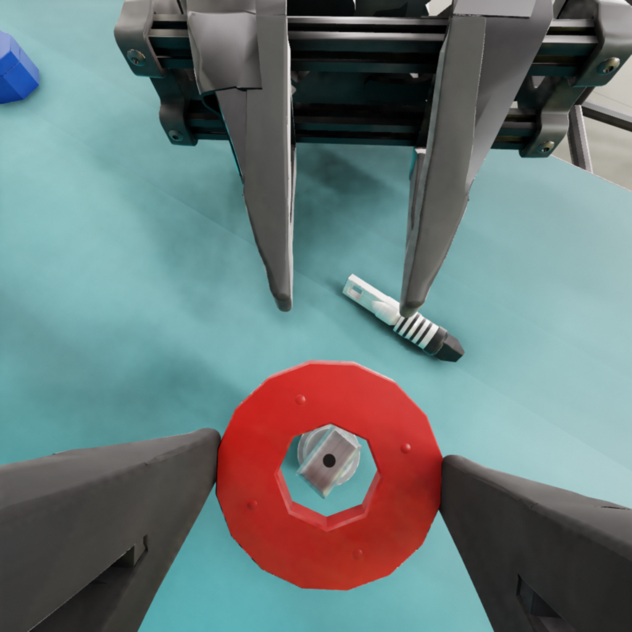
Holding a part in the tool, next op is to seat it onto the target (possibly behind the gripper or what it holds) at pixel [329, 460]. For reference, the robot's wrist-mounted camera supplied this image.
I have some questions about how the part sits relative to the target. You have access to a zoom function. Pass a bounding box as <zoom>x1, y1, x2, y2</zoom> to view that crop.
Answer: <zoom>110, 270, 460, 620</zoom>
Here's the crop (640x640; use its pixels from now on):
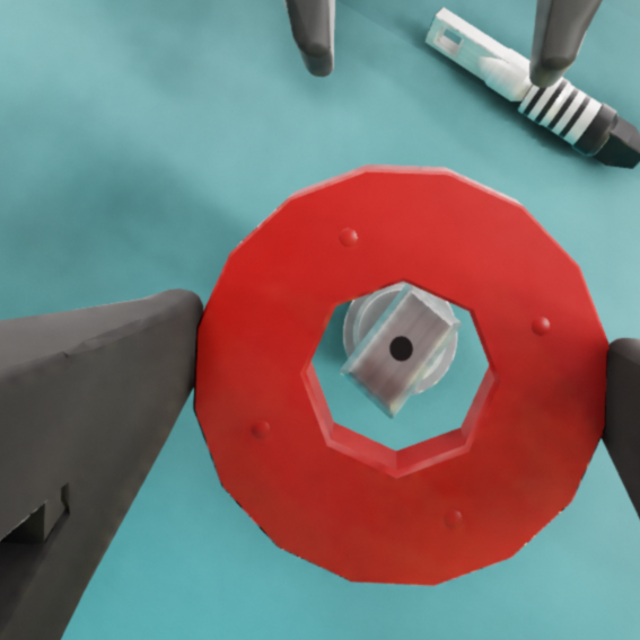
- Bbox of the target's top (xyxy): [344, 287, 457, 413]
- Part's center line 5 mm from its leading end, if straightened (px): (399, 362)
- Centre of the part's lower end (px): (399, 358)
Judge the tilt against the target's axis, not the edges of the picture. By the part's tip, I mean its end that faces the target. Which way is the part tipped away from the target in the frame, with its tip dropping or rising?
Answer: rising
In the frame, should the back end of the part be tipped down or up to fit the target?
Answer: up
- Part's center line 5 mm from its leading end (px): (400, 378)
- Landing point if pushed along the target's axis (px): (399, 350)
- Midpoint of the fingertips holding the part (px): (402, 329)
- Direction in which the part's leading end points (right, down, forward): [0.01, 0.01, 1.00]
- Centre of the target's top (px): (401, 348)
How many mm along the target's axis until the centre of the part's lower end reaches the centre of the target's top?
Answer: Hard to tell when looking along the axis: roughly 10 to 21 mm. A look from the side would help.
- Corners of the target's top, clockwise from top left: (411, 287), (457, 327), (390, 413), (344, 370)
